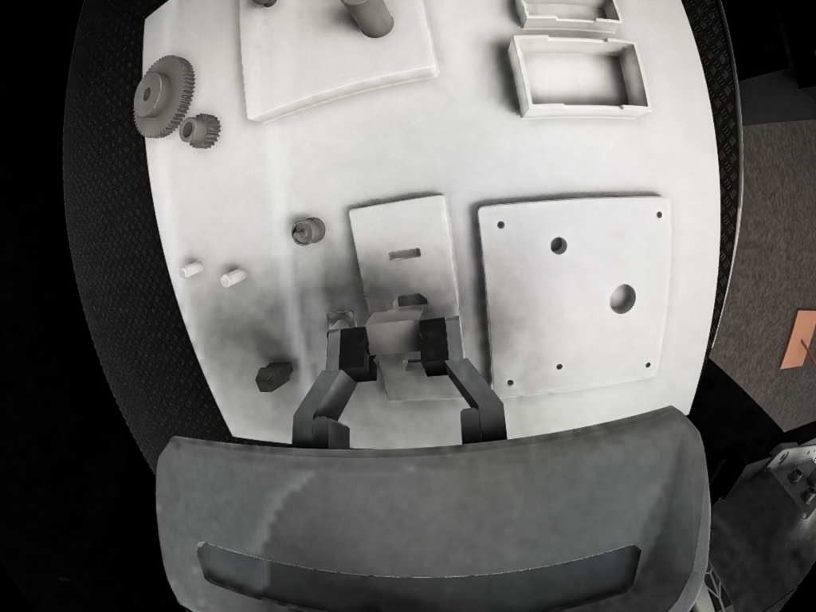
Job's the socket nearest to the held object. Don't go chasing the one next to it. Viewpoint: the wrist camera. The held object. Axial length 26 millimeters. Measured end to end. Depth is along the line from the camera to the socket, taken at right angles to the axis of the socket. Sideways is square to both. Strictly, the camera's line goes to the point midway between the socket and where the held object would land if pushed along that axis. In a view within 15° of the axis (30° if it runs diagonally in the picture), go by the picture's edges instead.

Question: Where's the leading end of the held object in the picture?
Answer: (402, 317)
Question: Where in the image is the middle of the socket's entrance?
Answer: (410, 303)
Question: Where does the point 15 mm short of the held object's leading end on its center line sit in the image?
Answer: (398, 328)
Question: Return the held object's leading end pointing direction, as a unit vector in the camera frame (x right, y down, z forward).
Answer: [0.11, -0.26, 0.96]
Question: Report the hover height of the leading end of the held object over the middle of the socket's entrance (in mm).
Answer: 30.9
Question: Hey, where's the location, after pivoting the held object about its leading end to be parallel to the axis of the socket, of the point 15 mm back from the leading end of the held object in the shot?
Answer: (396, 331)
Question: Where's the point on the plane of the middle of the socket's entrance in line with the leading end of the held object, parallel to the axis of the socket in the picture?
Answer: (413, 295)
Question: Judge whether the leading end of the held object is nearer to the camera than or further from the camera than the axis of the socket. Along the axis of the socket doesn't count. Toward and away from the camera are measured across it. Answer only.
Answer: Nearer
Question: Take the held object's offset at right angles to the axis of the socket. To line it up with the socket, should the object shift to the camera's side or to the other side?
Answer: the other side
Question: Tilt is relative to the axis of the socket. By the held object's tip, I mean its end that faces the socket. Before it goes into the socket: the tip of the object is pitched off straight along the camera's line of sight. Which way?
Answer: Away from the lens
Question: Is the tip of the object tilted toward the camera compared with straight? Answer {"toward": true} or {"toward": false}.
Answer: {"toward": false}
